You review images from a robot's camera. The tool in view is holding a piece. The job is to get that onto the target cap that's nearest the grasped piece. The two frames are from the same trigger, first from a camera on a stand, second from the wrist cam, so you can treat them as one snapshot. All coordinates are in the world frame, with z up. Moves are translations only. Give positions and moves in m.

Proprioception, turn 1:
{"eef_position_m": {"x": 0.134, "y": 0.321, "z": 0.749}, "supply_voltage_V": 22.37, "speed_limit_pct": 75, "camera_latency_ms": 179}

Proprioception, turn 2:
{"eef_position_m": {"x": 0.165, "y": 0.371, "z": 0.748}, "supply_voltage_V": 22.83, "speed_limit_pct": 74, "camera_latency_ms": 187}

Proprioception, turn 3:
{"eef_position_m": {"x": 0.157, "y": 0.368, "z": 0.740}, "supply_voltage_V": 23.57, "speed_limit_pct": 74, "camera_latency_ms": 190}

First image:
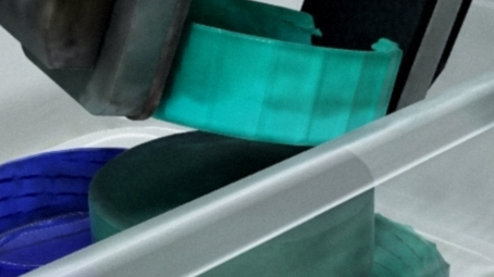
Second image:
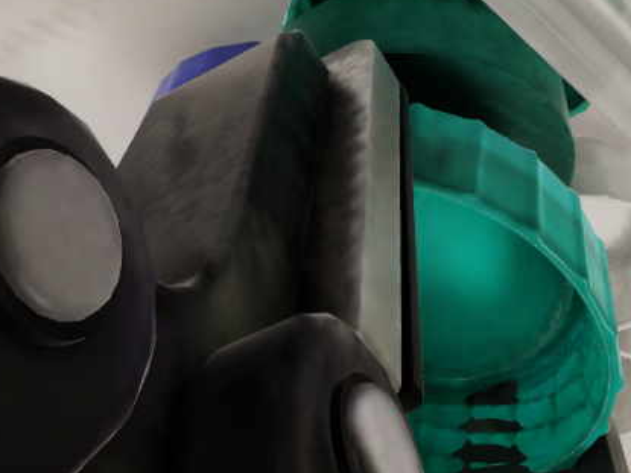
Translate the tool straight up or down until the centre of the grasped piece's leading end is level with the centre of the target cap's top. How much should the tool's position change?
{"x": 0.000, "y": 0.000, "z": -0.011}
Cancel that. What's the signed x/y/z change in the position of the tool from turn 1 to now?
{"x": 0.023, "y": 0.047, "z": -0.009}
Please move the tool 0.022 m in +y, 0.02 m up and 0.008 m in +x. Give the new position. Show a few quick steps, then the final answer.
Now at {"x": 0.157, "y": 0.368, "z": 0.740}
Move by {"x": 0.008, "y": 0.022, "z": 0.020}
x: 0.157 + 0.008 = 0.165
y: 0.368 + 0.022 = 0.390
z: 0.740 + 0.020 = 0.760
So: {"x": 0.165, "y": 0.390, "z": 0.760}
